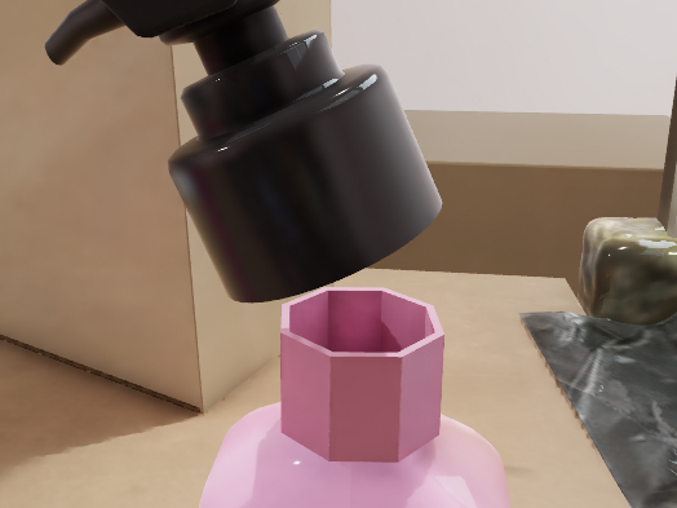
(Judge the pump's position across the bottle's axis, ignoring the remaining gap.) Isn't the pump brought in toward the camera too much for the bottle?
Yes

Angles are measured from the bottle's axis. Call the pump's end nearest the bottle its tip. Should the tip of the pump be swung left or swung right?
It should be swung left.

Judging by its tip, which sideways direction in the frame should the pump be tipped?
Left

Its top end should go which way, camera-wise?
Toward the camera.

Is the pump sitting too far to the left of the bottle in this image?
Yes

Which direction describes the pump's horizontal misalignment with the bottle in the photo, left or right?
Left
